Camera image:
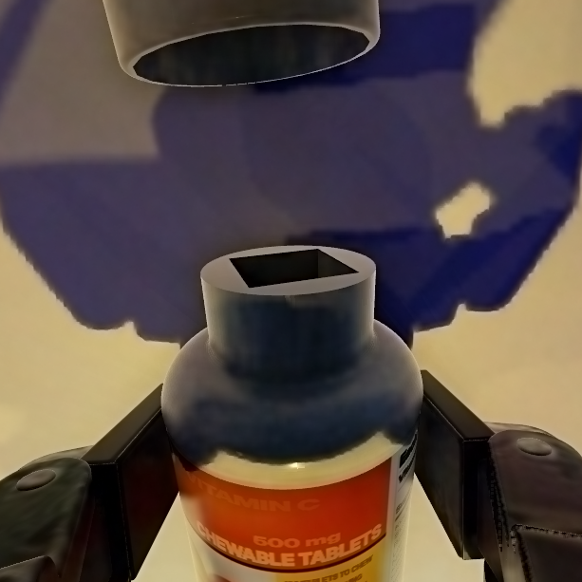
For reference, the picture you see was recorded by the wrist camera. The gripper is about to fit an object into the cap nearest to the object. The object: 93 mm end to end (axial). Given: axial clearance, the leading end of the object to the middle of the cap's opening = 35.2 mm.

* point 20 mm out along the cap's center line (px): (274, 189)
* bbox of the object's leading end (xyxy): [200, 245, 375, 295]
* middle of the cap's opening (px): (254, 62)
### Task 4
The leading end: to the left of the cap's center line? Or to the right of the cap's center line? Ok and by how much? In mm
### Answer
0.5 mm right
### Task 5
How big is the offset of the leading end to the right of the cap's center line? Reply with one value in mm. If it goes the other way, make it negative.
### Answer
+0.5
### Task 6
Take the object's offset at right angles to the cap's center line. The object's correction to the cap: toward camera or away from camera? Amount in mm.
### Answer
Toward camera, 2.2 mm.
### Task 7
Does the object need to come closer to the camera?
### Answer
Yes.
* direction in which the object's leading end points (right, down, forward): [-0.02, -0.93, -0.36]
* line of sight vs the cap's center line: 79°
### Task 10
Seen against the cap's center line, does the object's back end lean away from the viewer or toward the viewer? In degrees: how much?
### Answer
1° toward
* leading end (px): (289, 264)
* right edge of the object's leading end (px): (372, 261)
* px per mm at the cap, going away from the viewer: 1.4
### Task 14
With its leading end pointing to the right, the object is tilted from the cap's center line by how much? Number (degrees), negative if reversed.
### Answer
+6
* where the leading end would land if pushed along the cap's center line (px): (257, 64)
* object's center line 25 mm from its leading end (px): (293, 371)
